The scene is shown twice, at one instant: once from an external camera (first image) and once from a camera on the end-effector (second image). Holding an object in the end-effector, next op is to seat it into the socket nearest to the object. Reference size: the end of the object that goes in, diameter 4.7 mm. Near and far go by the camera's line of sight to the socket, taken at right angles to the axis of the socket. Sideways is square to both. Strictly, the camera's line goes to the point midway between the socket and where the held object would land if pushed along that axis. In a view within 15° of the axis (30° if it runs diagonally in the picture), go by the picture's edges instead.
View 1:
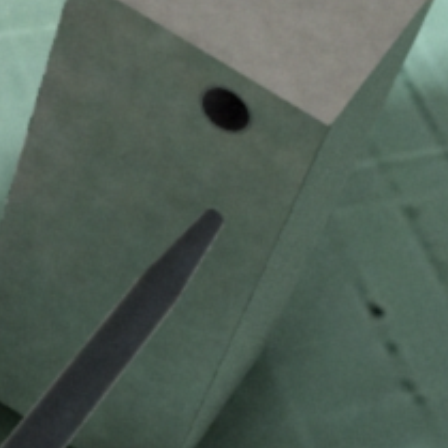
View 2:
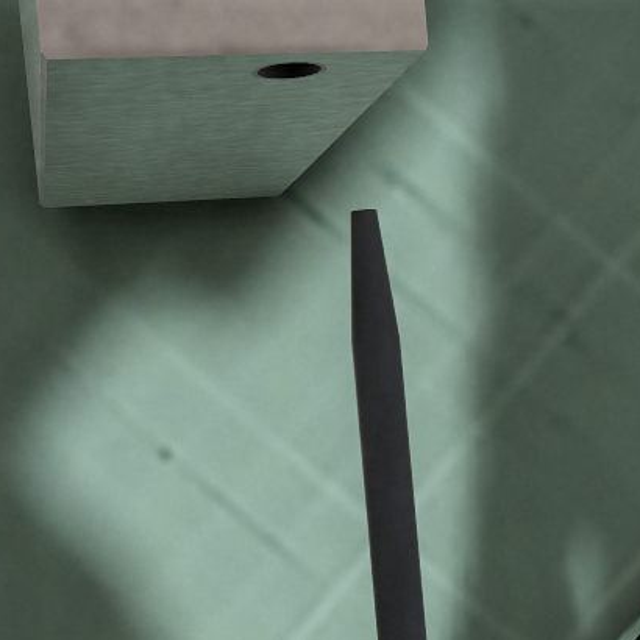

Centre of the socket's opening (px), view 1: (225, 109)
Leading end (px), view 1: (213, 218)
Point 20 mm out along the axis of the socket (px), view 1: (132, 218)
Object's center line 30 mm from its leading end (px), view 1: (60, 413)
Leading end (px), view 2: (363, 211)
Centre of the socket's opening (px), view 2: (289, 70)
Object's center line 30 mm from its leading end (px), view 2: (392, 529)
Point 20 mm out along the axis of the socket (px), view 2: (309, 292)
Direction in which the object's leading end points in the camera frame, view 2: [-0.09, -0.99, -0.07]
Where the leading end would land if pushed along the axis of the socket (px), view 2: (351, 74)
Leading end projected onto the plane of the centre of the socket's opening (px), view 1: (268, 149)

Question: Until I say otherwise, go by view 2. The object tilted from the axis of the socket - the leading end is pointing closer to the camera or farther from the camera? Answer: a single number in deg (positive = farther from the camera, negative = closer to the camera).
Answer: 0

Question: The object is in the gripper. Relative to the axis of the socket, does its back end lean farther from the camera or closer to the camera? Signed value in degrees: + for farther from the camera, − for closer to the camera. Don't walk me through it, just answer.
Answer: 0

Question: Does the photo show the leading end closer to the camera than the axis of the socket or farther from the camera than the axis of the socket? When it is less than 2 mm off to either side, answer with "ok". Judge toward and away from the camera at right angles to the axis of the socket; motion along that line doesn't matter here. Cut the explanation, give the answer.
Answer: Farther

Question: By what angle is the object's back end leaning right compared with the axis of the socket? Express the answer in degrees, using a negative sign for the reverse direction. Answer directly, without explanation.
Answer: 0

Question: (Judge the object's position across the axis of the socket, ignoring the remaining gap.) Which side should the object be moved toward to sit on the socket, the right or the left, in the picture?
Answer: left

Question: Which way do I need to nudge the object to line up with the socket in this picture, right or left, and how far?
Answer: Left, 5.6 mm

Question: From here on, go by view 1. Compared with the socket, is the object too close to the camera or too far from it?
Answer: Too far

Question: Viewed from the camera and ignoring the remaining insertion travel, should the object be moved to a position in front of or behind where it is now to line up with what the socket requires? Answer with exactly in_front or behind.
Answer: in_front
